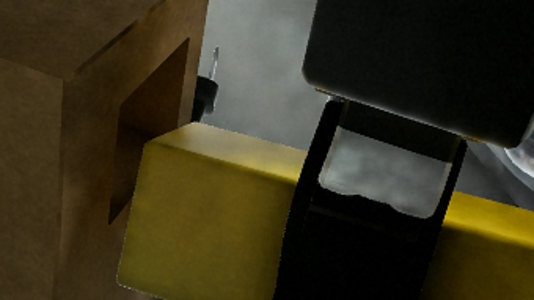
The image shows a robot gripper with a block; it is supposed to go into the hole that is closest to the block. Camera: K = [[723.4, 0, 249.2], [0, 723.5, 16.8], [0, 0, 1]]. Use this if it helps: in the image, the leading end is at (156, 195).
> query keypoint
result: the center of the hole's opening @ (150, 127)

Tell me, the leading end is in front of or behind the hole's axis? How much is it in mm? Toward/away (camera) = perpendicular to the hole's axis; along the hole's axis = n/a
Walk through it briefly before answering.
Leading end at (156, 195), hole at (150, 127)
Gap along the axis ≈ 7.7 mm
Pushed straight in, it lands at (122, 181)
Its miss has a component of 6.4 px toward the viewer
Scale that way ≈ 1.54 px/mm
Offset = 6.4 / 1.54 = 4.2 mm
Answer: In front, 4.2 mm

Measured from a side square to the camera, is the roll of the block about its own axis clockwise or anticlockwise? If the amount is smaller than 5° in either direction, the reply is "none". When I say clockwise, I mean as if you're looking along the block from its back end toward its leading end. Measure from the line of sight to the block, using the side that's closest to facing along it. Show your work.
Across its leading end, its midline runs from (142, 260) to (170, 129)
Square to the camera, that would run from (135, 264) to (176, 129)
So it's rolled about 18° anticlockwise
Answer: Anticlockwise

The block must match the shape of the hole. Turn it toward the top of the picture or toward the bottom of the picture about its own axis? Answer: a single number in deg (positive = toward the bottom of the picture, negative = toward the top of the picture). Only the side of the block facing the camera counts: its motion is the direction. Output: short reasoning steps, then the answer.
Across its leading end, its midline runs from (142, 260) to (170, 129)
Matched to the hole, that would run from (154, 246) to (158, 139)
So it's rolled about 25° toward the top of the picture
Answer: 25

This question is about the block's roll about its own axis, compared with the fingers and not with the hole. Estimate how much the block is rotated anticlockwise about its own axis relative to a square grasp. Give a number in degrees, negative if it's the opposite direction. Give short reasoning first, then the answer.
Across its leading end, its midline runs from (142, 260) to (170, 129)
Square in the fingers, that would run from (145, 258) to (167, 130)
So it's rolled about 6° clockwise
Answer: -6

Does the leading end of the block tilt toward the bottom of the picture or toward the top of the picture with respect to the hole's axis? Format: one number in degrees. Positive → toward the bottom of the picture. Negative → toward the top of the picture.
5

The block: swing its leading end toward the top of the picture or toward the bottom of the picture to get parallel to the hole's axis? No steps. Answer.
Up

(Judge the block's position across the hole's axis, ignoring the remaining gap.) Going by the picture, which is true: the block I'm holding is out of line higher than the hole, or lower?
lower

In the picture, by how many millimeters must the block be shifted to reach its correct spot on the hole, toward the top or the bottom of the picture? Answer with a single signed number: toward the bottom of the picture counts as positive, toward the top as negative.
-12.2 mm
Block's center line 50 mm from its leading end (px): (409, 269)
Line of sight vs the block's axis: 73°
